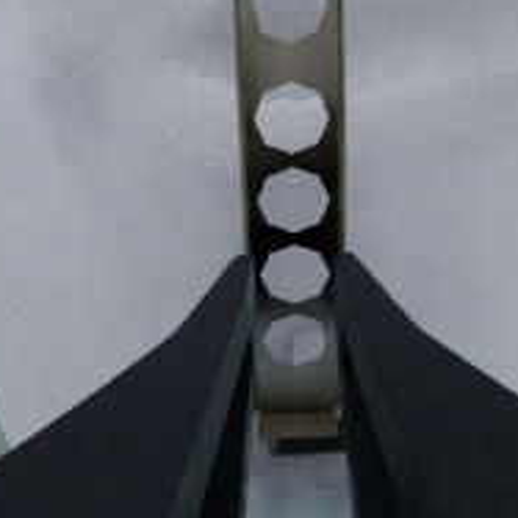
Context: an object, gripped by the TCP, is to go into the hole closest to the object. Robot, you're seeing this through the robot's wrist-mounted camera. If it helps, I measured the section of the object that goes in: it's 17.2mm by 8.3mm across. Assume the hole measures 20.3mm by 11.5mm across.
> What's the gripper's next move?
Tilt the object's tail end 7.4° to the far side, pivoting on its leading end. Twist it 2.0° counterclockwise, as seen from its tail end. Shift the object 4.9 mm right and 3.1 mm to the far side. Then push it straight in.
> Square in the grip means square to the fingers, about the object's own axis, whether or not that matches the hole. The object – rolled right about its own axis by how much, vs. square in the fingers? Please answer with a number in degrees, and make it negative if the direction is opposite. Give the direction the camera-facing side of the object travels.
0.2
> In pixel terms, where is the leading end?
(297, 424)
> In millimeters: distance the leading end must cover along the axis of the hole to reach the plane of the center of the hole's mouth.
5.7 mm
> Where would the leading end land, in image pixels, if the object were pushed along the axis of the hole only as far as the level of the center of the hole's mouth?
(298, 444)
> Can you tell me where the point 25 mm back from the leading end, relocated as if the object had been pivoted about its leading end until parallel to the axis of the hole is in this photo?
(294, 320)
